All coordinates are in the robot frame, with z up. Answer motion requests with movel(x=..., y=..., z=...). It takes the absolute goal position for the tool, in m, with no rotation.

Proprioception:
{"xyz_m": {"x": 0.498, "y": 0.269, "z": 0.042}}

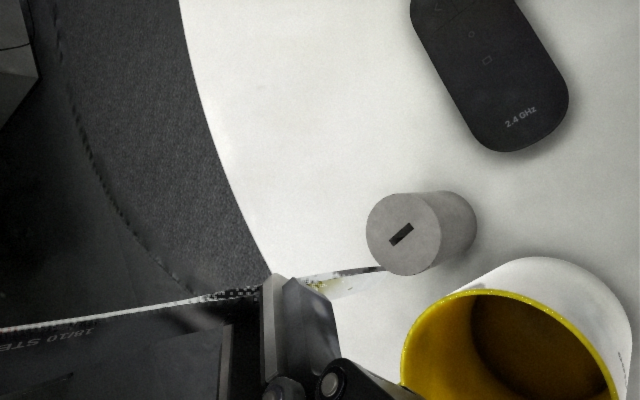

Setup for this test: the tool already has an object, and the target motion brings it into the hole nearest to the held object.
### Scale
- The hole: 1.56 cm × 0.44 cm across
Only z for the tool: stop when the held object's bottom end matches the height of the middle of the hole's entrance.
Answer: movel(x=0.498, y=0.269, z=0.028)
